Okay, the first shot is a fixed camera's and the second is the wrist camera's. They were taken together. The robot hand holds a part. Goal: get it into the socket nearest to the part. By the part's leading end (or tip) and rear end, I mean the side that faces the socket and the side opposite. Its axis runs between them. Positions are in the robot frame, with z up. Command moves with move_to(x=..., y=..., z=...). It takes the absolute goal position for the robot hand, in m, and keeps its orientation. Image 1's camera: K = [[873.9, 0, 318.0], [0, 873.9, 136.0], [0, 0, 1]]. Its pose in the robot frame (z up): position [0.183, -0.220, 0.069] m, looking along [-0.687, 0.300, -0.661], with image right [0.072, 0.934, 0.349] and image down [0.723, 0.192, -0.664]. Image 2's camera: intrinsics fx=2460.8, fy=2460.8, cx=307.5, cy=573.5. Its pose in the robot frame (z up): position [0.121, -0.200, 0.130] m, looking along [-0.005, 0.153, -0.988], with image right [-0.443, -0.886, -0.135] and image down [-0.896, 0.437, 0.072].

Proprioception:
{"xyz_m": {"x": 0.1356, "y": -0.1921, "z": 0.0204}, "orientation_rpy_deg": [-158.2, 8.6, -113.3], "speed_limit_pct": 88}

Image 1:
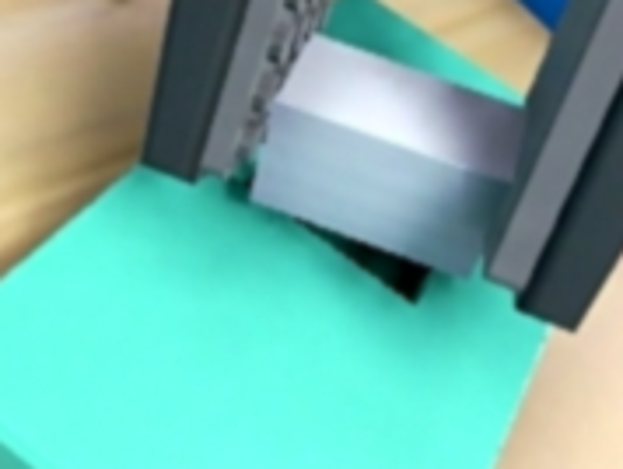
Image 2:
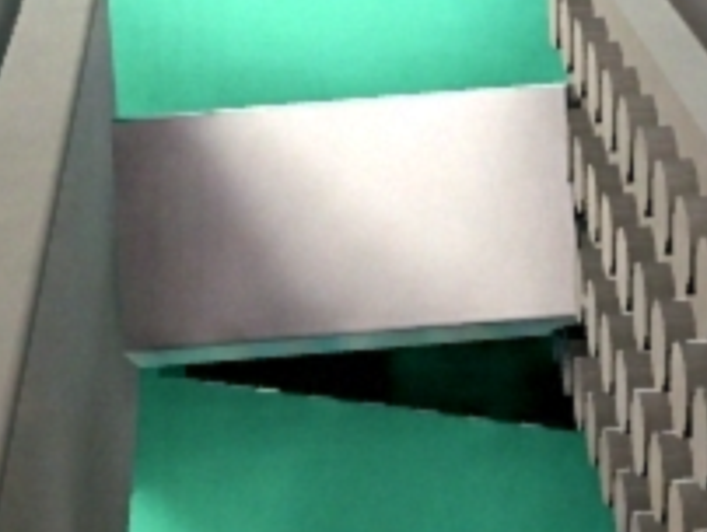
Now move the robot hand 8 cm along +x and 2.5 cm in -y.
move_to(x=0.2156, y=-0.2171, z=0.0204)
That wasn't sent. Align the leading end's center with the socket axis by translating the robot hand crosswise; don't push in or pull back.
move_to(x=0.1329, y=-0.1926, z=0.0204)
